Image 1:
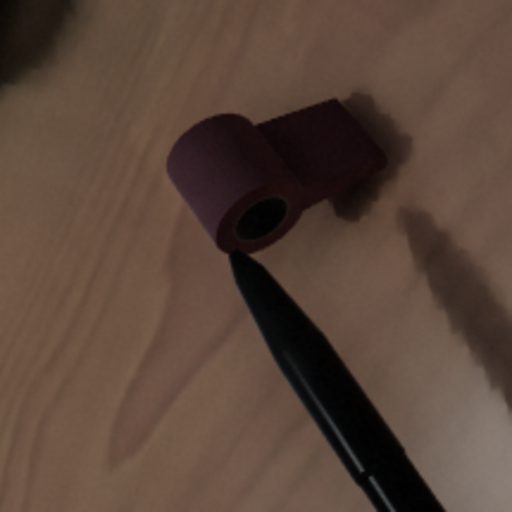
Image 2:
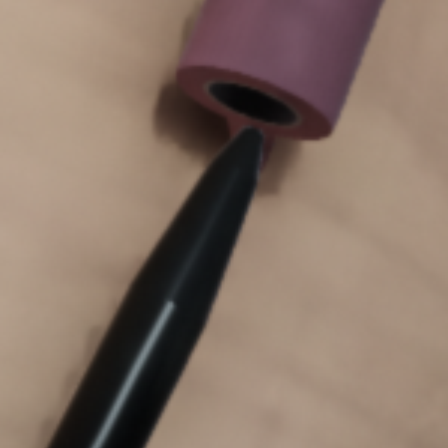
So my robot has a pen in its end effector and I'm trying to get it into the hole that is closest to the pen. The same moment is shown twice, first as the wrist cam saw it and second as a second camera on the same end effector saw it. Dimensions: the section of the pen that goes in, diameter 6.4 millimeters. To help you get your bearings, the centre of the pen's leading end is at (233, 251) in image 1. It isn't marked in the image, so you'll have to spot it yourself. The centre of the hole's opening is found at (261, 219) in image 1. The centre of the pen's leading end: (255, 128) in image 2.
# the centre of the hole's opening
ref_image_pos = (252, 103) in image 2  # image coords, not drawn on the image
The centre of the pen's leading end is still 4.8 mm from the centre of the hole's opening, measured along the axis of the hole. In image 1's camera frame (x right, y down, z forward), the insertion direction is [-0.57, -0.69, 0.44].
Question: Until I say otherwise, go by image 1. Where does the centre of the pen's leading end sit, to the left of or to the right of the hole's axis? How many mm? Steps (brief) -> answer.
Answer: Leading end at (233, 251), hole at (261, 219)
Gap along the axis ≈ 4.8 mm
Pushed straight in, it lands at (218, 231)
Its miss has a component of 41.9 px to the left
Scale that way ≈ 6.2 px/mm
Offset = 41.9 / 6.2 = 6.8 mm
So: 6.8 mm left

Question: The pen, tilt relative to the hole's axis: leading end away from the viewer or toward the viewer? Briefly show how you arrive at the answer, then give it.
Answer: If it were straight, the pen would be seen about 57° from end-on
It's seen about 62° from end-on
Its back end leans 62 - 57 = 5° away from the viewer, so its leading end points toward the viewer
So: toward

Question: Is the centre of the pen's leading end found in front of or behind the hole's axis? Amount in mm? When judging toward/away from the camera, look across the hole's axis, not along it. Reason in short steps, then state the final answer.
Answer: Image 1: leading end at (233, 251), hole at (261, 219)
Image 2: leading end at (255, 128), hole at (252, 103)
Let g be the gap along the axis, d the offset away from image 1's camera, and s the offset to the right in image 1
s ≈ -6.8 mm
In image 1 it looks 1.6 mm out along the axis: 0.84 g + 0.55 d + 0.02 s = 1.6
In image 2 it looks 1.1 mm across the axis (right is positive): -0.91 d + 0.41 s = 1.1
Solving: g = 4.9 mm, d = -4.3 mm
So: 4.3 mm in front
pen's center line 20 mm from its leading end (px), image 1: (301, 349)
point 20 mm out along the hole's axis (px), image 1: (326, 306)
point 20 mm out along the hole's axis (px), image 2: (182, 279)
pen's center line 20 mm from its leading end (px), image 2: (166, 308)
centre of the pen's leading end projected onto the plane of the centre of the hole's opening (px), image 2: (272, 85)
